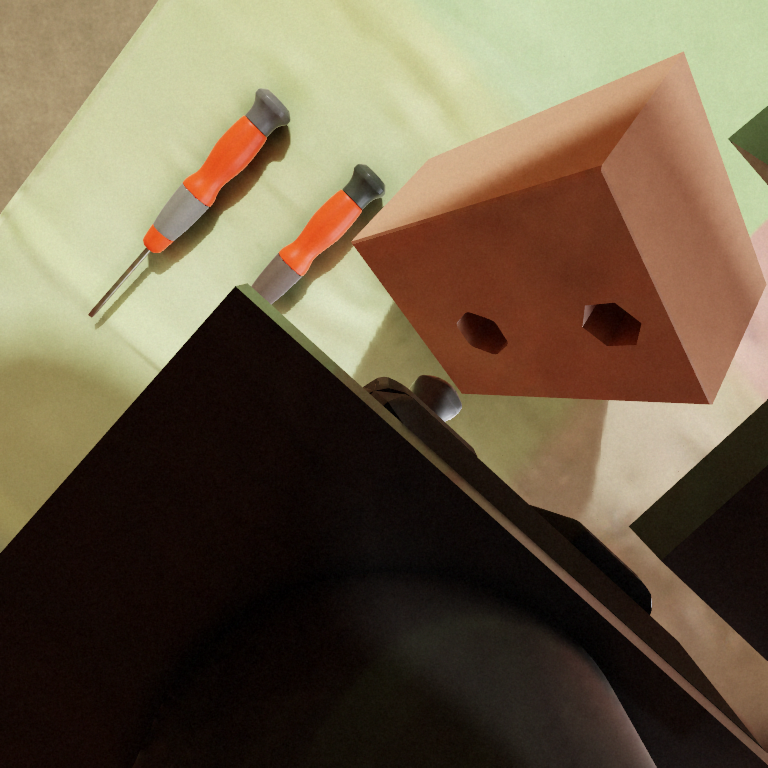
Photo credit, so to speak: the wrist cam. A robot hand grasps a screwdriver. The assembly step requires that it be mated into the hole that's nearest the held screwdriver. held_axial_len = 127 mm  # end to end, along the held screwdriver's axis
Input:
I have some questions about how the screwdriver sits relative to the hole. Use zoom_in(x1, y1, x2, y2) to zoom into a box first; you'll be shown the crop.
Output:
zoom_in(350, 250, 550, 450)
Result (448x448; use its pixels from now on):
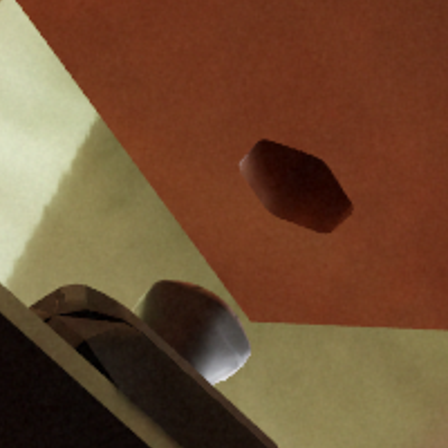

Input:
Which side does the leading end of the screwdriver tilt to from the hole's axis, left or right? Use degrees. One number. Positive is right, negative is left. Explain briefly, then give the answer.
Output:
Leading end at (205, 310)
10 mm back along its center line: (166, 365)
If it were straight, that would be at (165, 365)
The difference has a component of 0.6 px right
At about 7.62 px/mm, that's 0.6 / 7.62 = 0.1 mm
Its rear end leans asin(0.1 / 10) = 1° that way, so its leading end points left
=> -1

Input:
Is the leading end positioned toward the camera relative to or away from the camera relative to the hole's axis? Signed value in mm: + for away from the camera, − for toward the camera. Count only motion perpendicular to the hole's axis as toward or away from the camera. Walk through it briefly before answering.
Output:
Leading end at (205, 310), hole at (294, 187)
Gap along the axis ≈ 28.1 mm
Pushed straight in, it lands at (306, 169)
Its miss has a component of 21.6 px toward the camera
Scale that way ≈ 3.93 px/mm
Offset = 21.6 / 3.93 = 5.5 mm
=> -5.5

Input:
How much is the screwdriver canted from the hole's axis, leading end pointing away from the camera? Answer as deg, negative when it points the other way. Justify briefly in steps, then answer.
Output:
If it were straight, the screwdriver would be seen about 63° from end-on
It's seen about 62° from end-on
Its rear end leans 63 - 62 = 1° toward the camera, so its leading end points away from the camera
=> 1

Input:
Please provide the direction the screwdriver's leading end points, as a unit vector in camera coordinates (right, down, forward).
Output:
[0.55, -0.72, 0.42]
